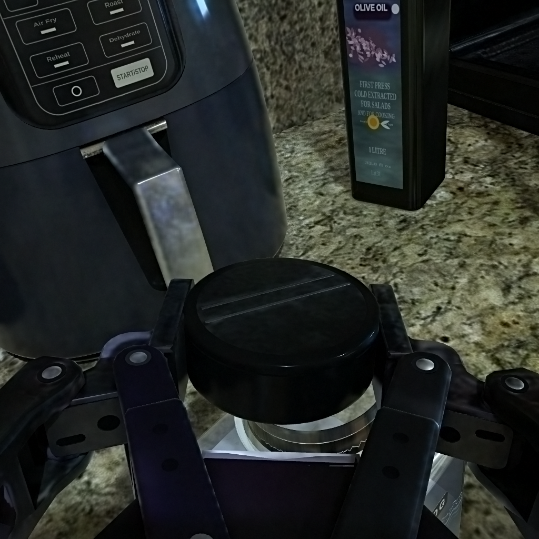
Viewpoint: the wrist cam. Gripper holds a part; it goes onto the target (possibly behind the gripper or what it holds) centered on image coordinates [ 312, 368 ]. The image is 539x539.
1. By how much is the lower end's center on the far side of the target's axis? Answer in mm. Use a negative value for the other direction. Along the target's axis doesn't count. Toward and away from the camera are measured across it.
-3.0

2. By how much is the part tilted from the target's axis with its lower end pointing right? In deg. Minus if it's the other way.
-10

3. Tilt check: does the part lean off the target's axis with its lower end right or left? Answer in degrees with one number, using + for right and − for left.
-10

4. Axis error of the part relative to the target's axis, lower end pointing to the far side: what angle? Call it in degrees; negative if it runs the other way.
-7

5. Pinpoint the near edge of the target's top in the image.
[326, 434]

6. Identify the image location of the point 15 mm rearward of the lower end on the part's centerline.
[281, 315]

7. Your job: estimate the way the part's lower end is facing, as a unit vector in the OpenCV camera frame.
[-0.01, 0.87, 0.49]

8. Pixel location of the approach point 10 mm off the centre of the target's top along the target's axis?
[308, 345]

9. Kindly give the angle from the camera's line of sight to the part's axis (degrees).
52°

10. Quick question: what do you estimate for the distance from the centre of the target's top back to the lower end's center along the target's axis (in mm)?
10.3 mm

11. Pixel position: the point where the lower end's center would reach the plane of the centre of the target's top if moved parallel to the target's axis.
[284, 381]
